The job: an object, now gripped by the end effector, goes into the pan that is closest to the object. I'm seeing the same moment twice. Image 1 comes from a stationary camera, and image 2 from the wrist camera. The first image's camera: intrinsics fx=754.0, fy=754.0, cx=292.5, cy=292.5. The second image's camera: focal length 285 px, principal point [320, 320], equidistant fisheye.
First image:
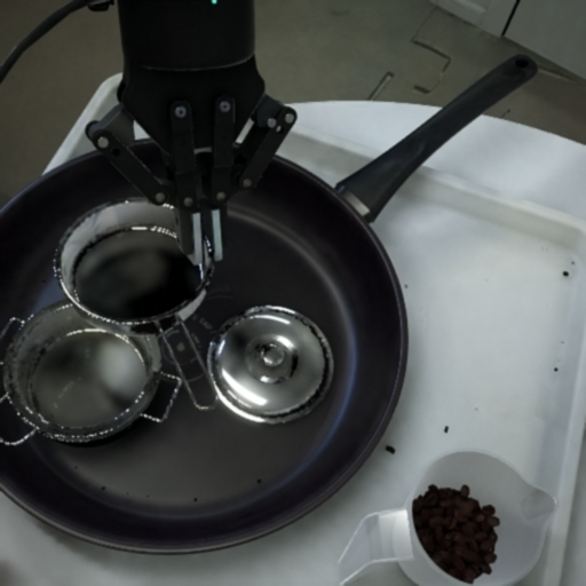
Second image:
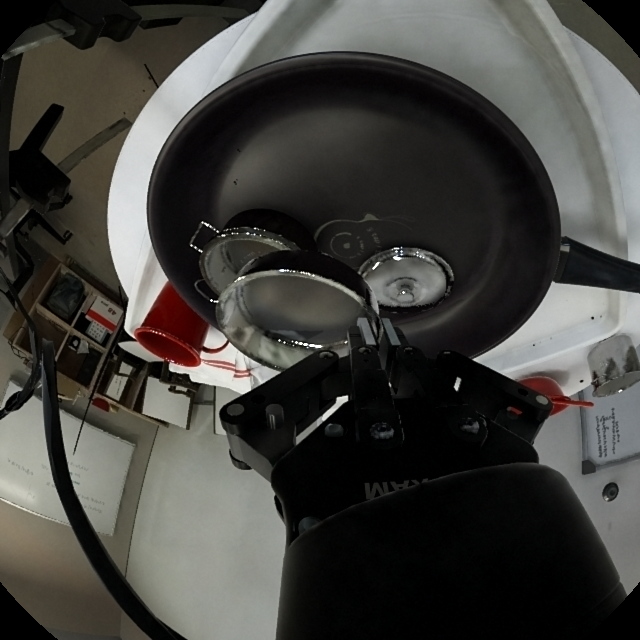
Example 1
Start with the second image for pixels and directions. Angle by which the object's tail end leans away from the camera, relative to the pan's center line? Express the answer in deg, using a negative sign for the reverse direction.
-6

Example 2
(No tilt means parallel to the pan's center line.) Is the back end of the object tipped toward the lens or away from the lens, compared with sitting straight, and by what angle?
Toward the lens, 6°

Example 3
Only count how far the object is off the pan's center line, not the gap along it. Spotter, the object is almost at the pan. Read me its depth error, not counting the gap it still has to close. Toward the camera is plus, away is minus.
+16.5 mm

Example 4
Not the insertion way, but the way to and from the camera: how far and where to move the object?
16.5 mm farther from the camera

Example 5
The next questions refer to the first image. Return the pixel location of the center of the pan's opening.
[181, 315]

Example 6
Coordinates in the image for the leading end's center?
[139, 279]

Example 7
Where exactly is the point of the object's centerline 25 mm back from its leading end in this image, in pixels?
[135, 256]

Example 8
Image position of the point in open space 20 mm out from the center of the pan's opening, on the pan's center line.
[180, 301]

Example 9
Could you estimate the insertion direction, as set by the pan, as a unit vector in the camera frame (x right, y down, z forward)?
[-0.10, 0.47, 0.88]

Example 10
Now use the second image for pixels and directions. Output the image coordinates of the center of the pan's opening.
[343, 291]

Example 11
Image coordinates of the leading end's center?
[304, 304]

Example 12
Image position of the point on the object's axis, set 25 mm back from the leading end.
[296, 337]

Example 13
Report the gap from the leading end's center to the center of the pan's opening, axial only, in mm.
29.9 mm

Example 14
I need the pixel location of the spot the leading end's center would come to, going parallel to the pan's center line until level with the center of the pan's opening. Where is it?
[312, 270]

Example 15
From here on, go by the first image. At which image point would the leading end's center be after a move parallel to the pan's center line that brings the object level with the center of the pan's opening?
[142, 300]

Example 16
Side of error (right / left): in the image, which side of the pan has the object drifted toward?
Left

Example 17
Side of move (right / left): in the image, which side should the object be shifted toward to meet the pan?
Right
